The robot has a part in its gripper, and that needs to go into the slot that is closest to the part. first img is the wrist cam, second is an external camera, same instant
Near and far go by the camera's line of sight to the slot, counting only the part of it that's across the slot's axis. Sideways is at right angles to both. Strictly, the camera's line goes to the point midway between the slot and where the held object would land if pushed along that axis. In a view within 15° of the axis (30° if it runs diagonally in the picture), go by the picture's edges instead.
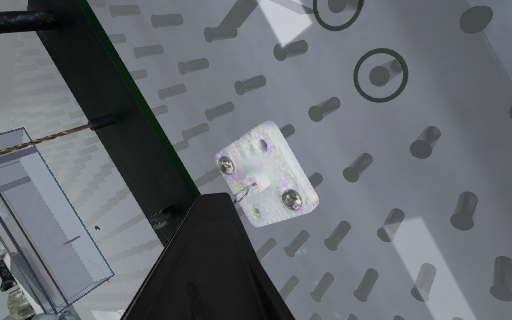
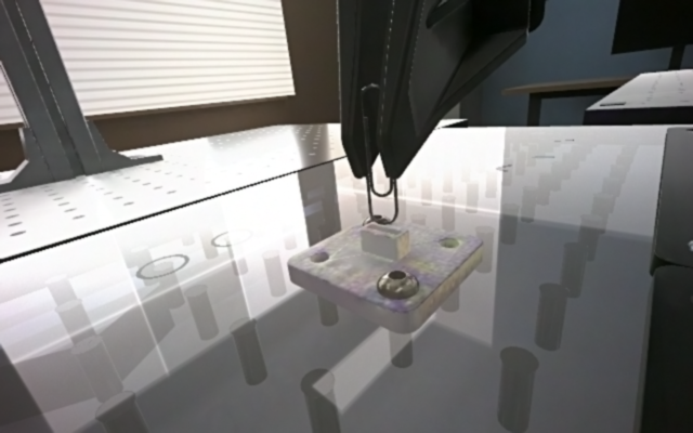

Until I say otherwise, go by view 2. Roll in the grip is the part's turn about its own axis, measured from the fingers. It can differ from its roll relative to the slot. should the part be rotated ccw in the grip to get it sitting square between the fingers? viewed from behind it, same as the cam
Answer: no
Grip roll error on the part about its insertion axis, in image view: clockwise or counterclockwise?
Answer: counterclockwise
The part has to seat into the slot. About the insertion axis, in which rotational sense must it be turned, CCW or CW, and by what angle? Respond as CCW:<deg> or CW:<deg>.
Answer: CW:30
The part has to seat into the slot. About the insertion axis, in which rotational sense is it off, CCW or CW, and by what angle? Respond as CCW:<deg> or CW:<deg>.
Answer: CCW:30
